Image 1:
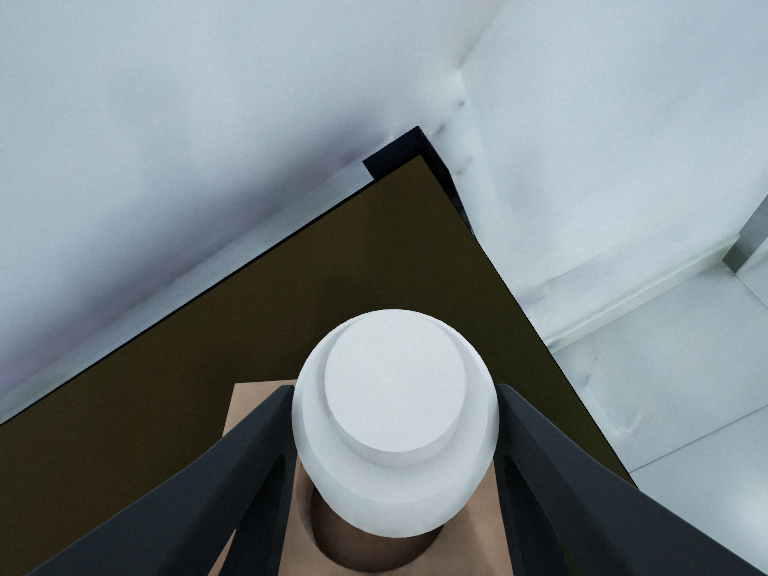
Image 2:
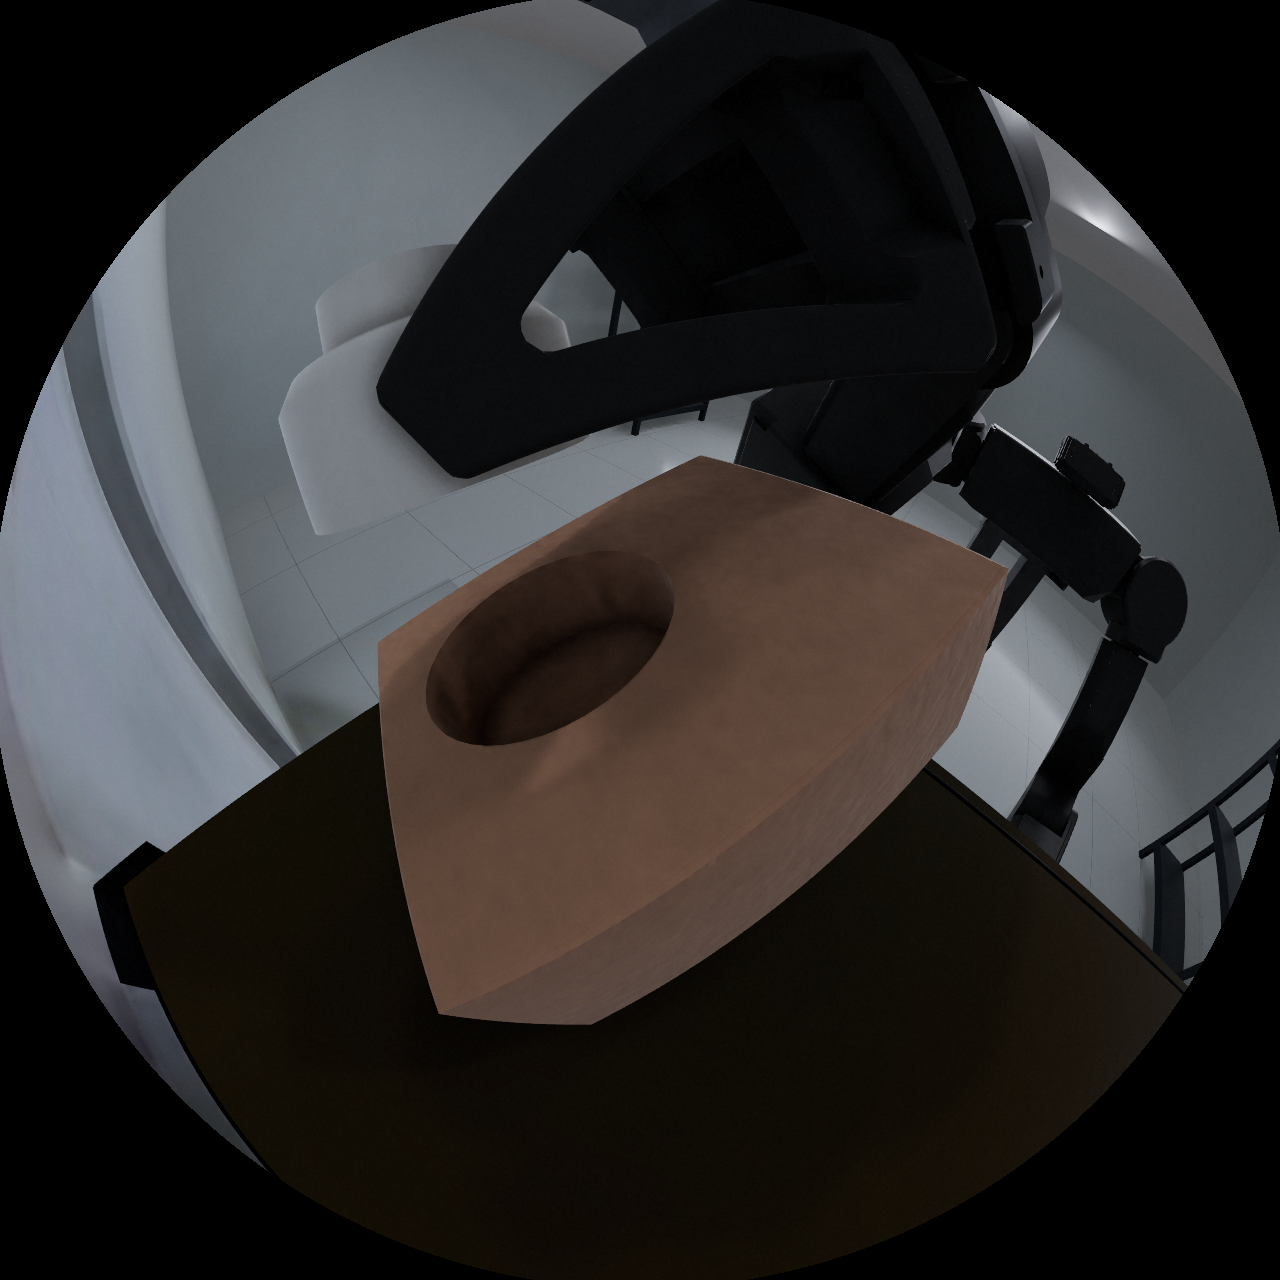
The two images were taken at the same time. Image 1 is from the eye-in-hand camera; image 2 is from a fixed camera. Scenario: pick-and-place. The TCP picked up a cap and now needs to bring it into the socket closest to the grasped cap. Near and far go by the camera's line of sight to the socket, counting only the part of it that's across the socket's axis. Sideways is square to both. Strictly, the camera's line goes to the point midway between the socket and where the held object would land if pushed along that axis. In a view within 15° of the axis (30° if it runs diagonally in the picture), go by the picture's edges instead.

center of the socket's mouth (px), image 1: (374, 476)
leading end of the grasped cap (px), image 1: (394, 427)
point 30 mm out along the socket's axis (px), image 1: (362, 430)
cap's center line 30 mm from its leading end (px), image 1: (393, 381)
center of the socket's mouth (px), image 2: (540, 631)
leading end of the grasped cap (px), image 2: (450, 471)
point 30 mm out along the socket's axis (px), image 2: (457, 481)
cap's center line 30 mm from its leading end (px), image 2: (405, 298)
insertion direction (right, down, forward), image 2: [0.29, 0.71, 0.65]
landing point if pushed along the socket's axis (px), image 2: (528, 611)
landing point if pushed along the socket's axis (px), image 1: (401, 475)

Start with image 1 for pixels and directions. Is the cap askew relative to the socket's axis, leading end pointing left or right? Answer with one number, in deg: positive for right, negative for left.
-1

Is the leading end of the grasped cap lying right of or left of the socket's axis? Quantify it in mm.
right, 8.0 mm

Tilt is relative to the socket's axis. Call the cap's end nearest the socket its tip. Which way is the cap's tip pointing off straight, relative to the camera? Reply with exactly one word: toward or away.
away

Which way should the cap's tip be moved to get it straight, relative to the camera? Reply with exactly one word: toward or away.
toward

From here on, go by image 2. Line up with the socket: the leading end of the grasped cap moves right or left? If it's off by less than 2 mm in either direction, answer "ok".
ok
